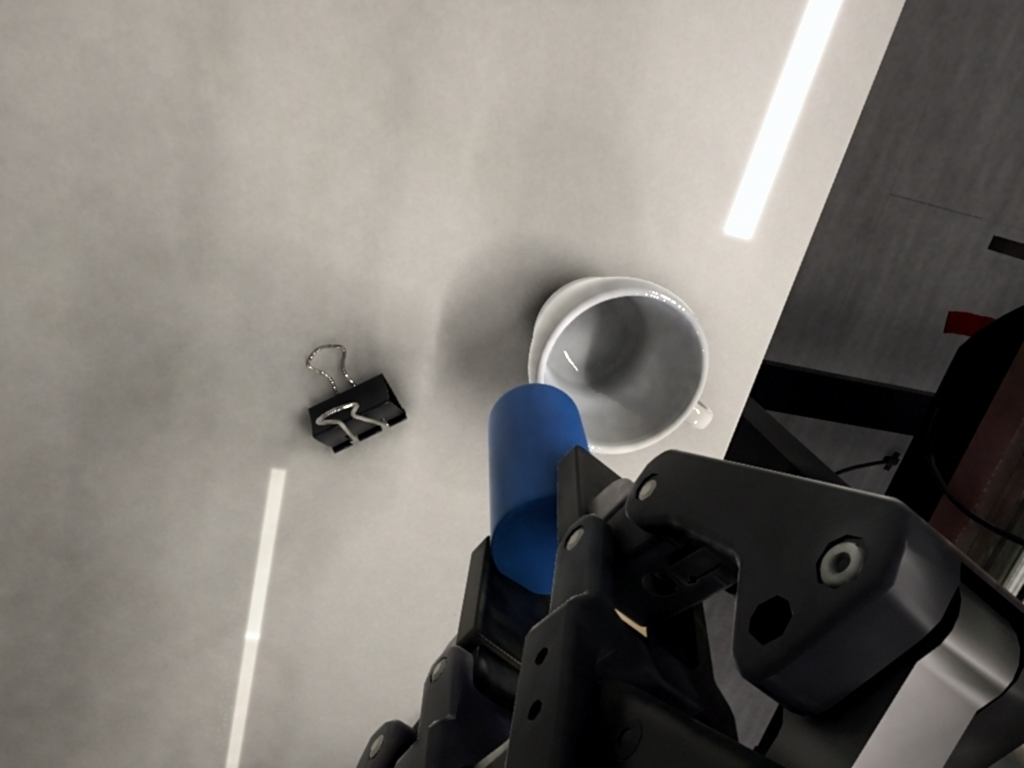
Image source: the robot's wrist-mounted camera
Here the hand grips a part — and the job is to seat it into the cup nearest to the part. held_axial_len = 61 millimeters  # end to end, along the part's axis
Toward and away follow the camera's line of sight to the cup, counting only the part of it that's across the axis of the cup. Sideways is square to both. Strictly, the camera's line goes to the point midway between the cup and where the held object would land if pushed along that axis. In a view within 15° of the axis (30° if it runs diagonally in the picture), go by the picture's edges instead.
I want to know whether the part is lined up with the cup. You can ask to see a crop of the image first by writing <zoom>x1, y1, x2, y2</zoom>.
<zoom>280, 160, 850, 730</zoom>
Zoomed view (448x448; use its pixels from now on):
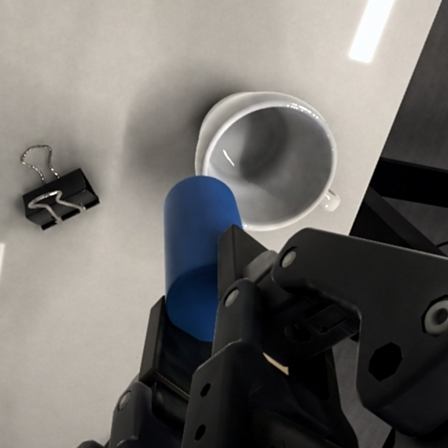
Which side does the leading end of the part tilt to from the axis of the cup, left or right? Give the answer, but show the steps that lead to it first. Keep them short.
Leading end at (199, 207)
50 mm back along its center line: (210, 283)
If it were straight, that would be at (230, 278)
The difference has a component of 19.1 px left
At about 3.12 px/mm, that's 19.1 / 3.12 = 6.1 mm
Its rear end leans asin(6.1 / 50) = 7° that way, so its leading end points right
Answer: Right
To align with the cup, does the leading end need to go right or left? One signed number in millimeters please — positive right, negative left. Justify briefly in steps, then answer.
Leading end at (199, 207), cup at (270, 169)
Gap along the axis ≈ 18.2 mm
Pushed straight in, it lands at (191, 188)
Its miss has a component of 77.2 px left
Scale that way ≈ 2.32 px/mm
Offset = 77.2 / 2.32 = 33.3 mm
Answer: 33.3
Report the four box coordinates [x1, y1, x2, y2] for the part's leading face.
[163, 174, 235, 239]
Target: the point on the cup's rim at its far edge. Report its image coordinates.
(296, 216)
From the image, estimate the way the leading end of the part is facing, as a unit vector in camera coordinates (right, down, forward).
[-0.04, -0.43, 0.90]
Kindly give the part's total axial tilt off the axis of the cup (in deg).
7°
